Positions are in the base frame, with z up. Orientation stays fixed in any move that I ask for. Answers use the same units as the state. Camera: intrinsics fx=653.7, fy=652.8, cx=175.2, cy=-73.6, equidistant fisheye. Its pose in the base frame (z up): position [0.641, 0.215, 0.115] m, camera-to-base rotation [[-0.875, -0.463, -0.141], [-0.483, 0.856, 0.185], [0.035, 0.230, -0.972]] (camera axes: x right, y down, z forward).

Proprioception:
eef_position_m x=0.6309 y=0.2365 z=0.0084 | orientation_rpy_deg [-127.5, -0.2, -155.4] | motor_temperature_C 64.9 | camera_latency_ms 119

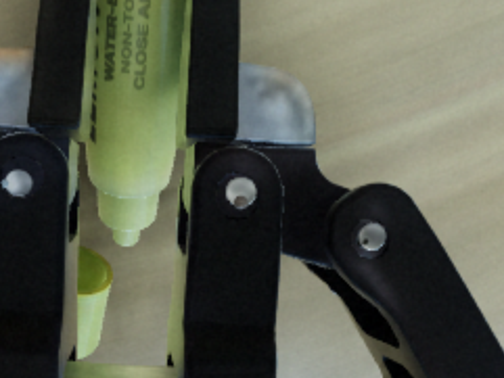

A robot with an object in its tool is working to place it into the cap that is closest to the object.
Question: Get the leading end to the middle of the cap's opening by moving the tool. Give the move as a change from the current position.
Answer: x=0.0064 y=0.0102 z=0.0015
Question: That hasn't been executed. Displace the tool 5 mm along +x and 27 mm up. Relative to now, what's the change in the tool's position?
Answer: x=0.0050 y=0.0000 z=0.0270
